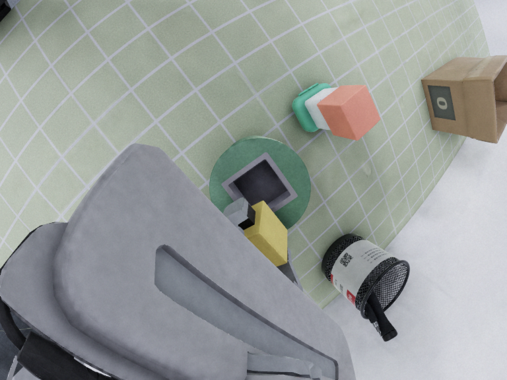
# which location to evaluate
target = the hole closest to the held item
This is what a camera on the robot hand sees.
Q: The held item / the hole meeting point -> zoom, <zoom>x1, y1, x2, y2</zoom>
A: <zoom>150, 110, 360, 320</zoom>
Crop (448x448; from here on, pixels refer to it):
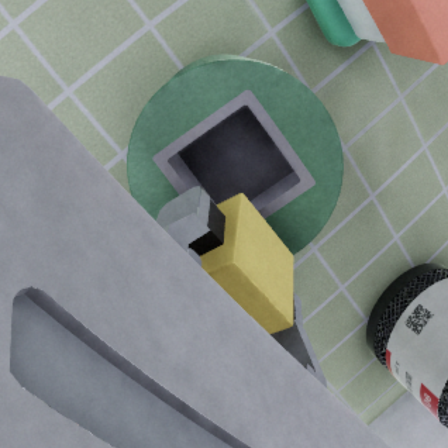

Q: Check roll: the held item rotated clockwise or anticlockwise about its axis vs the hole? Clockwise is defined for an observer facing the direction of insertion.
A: Clockwise

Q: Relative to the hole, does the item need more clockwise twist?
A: No.

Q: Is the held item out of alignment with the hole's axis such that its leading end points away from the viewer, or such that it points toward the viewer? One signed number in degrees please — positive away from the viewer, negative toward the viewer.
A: -21

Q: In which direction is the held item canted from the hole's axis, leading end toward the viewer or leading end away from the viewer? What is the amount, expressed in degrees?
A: Toward, 21°

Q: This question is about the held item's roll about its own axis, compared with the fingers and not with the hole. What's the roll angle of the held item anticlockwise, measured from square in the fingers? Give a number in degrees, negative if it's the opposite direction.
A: -1

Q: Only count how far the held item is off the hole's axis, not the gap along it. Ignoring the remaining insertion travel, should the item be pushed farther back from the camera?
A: No.

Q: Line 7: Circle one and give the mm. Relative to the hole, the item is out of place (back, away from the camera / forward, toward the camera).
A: Back, away from the camera, 25 mm
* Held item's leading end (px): [228, 242]
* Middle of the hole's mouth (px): [234, 170]
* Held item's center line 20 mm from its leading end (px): [221, 282]
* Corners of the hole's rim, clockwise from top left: [166, 160], [246, 103], [302, 181], [222, 234]
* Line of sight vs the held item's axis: 43°

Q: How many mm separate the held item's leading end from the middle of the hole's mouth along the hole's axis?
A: Unclear when looking along the axis: about 0 to 15 mm. A side view would settle it.
